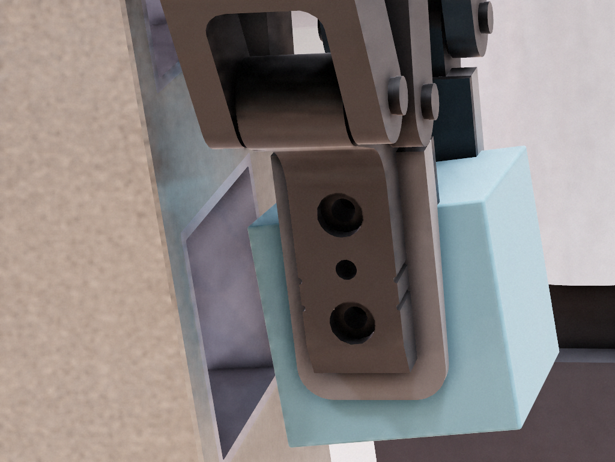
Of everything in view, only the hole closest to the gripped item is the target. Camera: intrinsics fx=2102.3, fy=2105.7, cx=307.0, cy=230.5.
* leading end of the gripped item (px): x=299, y=304
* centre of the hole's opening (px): x=236, y=307
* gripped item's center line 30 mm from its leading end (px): x=489, y=285
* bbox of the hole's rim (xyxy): [185, 164, 280, 461]
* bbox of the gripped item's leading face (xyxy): [245, 170, 347, 448]
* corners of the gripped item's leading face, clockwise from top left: x=245, y=227, x=310, y=170, x=347, y=372, x=287, y=448
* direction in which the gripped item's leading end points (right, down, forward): [-0.95, 0.11, 0.30]
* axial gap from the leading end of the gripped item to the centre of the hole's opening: 10 mm
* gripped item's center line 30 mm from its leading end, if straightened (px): x=491, y=293
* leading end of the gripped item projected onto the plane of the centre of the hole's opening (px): x=236, y=307
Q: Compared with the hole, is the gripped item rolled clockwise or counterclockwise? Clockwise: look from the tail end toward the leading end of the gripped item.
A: clockwise
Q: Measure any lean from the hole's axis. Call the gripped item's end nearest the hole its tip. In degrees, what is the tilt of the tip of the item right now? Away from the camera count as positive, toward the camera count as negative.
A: +3°
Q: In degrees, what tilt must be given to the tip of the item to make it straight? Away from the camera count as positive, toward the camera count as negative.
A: -3°
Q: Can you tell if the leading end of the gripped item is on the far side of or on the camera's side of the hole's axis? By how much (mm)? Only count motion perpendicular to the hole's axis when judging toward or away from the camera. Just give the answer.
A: 0 mm
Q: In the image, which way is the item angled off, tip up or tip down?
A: Tip down
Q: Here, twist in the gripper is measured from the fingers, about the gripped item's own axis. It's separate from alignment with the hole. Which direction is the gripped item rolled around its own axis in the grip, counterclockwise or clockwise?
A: clockwise
